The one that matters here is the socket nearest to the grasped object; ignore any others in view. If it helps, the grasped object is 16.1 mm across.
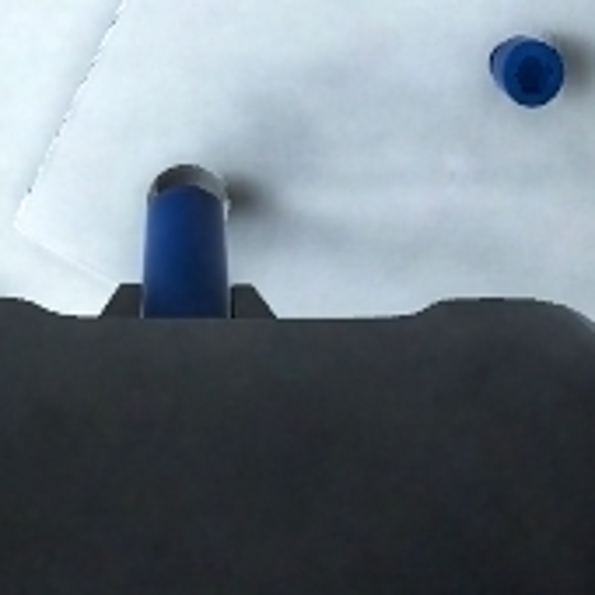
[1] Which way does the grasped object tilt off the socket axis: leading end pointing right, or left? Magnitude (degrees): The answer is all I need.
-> left, 9.2°
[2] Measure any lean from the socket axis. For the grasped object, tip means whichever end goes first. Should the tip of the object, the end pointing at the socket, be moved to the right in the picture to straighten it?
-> Yes
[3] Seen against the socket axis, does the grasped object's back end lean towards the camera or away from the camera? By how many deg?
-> away, 19.6°
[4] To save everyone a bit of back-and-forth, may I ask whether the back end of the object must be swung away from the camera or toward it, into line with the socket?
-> Toward
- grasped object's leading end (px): (185, 215)
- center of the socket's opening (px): (187, 203)
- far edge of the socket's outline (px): (177, 240)
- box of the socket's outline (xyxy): [147, 164, 227, 241]
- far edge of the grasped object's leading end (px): (175, 244)
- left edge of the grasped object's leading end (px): (145, 209)
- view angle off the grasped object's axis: 39.7°
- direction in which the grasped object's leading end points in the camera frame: [0.03, -0.57, 0.82]
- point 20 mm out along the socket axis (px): (178, 236)
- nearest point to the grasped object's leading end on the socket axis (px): (184, 214)
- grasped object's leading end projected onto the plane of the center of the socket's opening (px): (188, 204)
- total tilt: 21.5°
